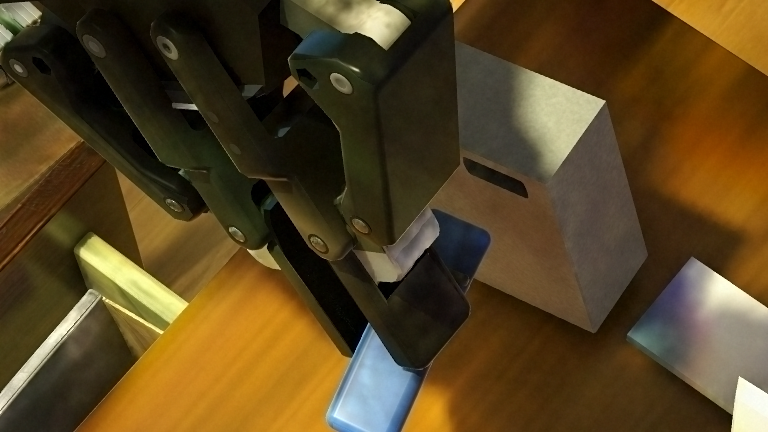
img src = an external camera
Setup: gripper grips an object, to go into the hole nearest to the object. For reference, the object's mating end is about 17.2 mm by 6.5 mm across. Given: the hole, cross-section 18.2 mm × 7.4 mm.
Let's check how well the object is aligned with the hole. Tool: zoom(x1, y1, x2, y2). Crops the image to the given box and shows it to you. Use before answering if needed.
zoom(230, 92, 570, 432)
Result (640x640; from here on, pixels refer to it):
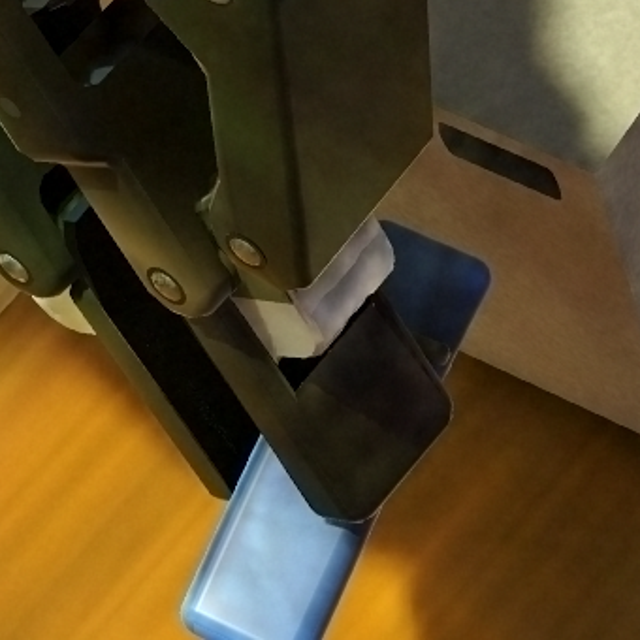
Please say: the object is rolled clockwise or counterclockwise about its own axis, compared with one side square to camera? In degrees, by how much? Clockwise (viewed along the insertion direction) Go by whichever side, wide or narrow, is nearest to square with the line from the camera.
12° counterclockwise
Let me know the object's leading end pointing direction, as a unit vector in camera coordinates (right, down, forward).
[0.44, -0.86, 0.26]
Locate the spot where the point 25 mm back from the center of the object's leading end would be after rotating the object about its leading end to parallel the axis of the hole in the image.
(324, 396)
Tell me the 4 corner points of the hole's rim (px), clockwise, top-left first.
(433, 118), (553, 170), (564, 203), (446, 151)
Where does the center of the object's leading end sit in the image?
(436, 241)
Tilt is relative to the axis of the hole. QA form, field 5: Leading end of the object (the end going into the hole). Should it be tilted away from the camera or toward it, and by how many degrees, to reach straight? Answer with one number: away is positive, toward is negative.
5°
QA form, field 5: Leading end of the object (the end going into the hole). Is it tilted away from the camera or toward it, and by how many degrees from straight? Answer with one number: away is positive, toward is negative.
-5°
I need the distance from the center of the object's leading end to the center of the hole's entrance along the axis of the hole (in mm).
14
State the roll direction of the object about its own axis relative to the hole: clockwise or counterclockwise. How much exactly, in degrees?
15° clockwise
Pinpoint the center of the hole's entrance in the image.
(499, 161)
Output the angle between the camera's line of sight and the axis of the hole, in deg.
67
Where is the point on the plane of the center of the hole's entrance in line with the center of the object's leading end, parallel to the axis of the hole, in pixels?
(495, 159)
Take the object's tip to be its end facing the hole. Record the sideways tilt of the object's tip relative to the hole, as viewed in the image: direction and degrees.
Left, 9°
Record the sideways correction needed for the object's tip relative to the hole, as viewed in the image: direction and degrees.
Right, 9°
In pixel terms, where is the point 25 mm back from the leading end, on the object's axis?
(347, 417)
